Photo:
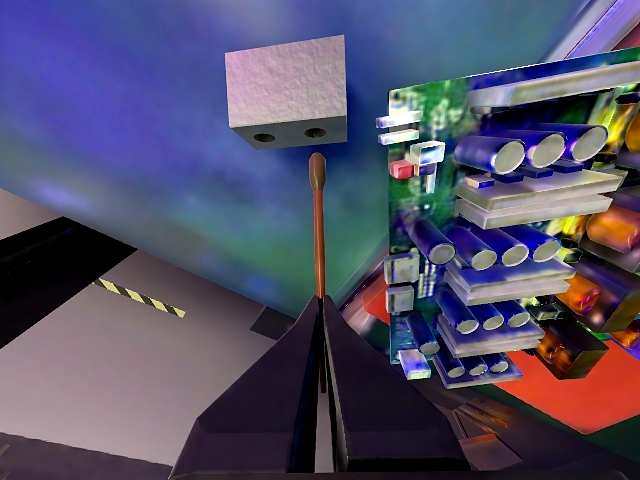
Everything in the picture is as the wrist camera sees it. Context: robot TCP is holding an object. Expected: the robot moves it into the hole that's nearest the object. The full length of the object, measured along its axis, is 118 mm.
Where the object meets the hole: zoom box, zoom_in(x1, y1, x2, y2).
zoom_in(250, 120, 360, 230)
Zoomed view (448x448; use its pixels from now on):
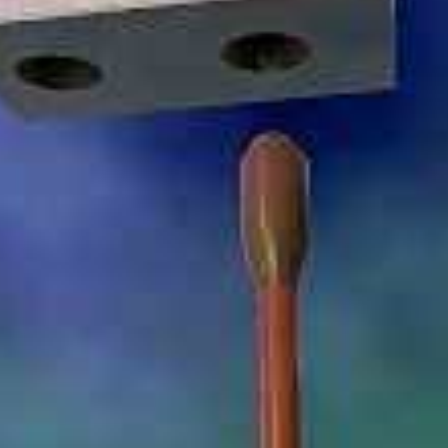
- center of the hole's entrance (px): [265, 53]
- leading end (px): [273, 142]
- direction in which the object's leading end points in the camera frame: [-0.03, -0.99, 0.12]
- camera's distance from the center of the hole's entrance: 13.3 cm
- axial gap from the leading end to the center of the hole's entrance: 12 mm
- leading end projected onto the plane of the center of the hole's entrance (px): [269, 45]
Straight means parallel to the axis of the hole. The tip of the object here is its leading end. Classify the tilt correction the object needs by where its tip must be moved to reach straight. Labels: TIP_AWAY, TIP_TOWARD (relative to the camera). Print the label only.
TIP_TOWARD
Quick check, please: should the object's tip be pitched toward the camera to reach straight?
Yes
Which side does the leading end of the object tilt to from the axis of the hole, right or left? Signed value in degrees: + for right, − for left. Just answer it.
1
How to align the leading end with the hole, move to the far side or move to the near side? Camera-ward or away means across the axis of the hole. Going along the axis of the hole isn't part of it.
far side
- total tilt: 10°
